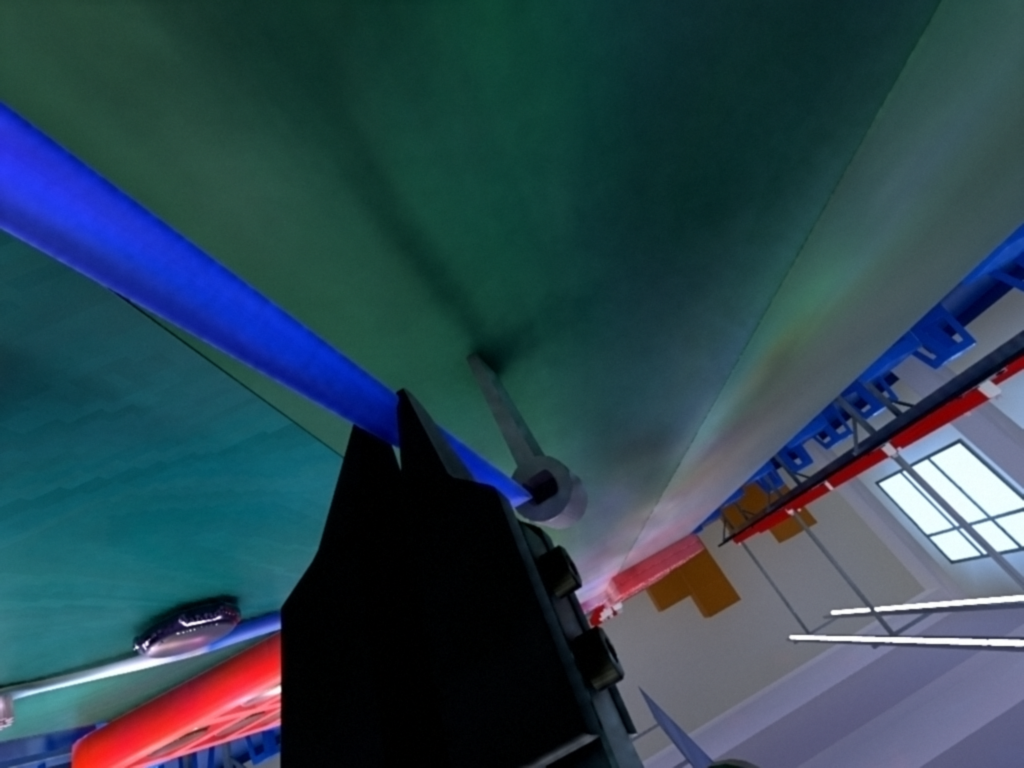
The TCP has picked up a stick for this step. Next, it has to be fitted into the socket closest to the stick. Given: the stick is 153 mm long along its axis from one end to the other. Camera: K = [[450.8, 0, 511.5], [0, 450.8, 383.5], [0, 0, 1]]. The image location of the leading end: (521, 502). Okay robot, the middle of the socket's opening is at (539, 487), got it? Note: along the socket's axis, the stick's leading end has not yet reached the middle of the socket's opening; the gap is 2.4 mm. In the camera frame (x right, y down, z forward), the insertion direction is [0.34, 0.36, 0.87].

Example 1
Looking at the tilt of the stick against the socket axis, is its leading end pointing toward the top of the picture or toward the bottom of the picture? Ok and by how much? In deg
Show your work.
Leading end at (521, 502)
50 mm back along its center line: (457, 460)
If it were straight, that would be at (453, 474)
The difference has a component of 13.5 px toward the top of the picture
At about 4.32 px/mm, that's 13.5 / 4.32 = 3.1 mm
Its back end leans asin(3.1 / 50) = 4° that way, so its leading end points toward the bottom of the picture
So: Down, 4°
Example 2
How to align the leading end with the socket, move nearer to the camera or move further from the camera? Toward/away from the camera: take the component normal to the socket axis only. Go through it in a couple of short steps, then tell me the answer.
Leading end at (521, 502), socket at (539, 487)
Gap along the axis ≈ 2.4 mm
Pushed straight in, it lands at (524, 503)
Its miss has a component of 7.6 px further from the camera
Scale that way ≈ 2.83 px/mm
Offset = 7.6 / 2.83 = 2.7 mm
So: Nearer
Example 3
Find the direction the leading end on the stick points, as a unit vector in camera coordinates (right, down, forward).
[0.33, 0.42, 0.85]
